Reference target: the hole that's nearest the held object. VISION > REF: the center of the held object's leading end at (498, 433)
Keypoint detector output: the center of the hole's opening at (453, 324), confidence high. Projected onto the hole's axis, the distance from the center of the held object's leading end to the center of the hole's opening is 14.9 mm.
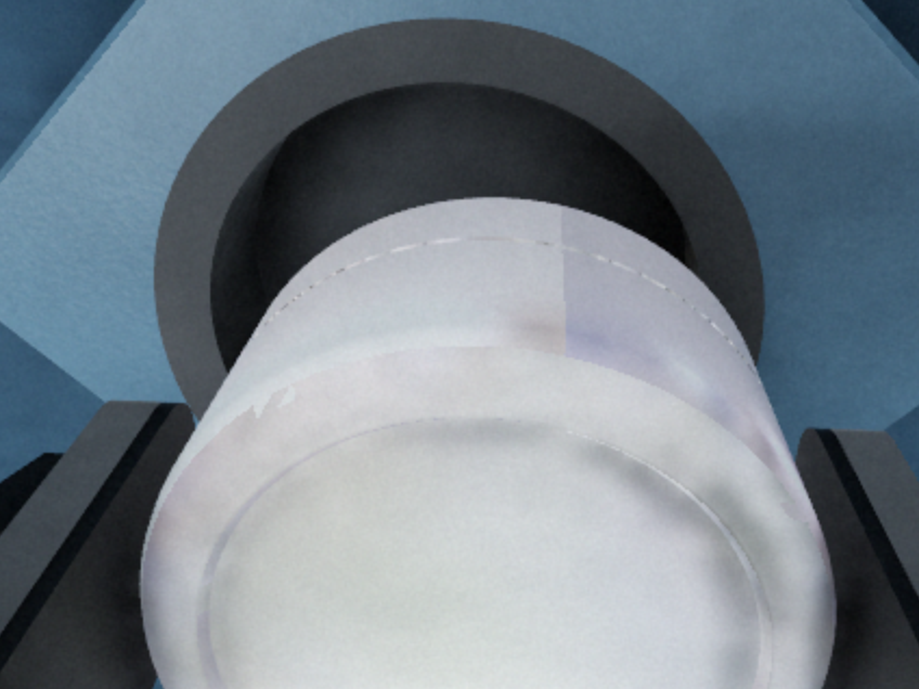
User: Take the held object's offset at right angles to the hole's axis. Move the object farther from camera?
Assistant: No
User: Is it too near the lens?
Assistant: No
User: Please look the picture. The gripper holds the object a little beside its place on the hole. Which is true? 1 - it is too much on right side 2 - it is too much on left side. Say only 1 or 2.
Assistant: 1
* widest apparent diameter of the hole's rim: 496 px
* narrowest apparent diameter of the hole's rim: 435 px
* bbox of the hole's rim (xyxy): [211, 82, 702, 522]
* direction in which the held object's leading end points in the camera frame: [0.05, -0.37, 0.93]
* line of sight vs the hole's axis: 29 deg
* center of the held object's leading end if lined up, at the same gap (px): (439, 388)
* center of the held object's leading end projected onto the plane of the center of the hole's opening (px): (505, 365)
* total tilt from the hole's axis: 1 deg
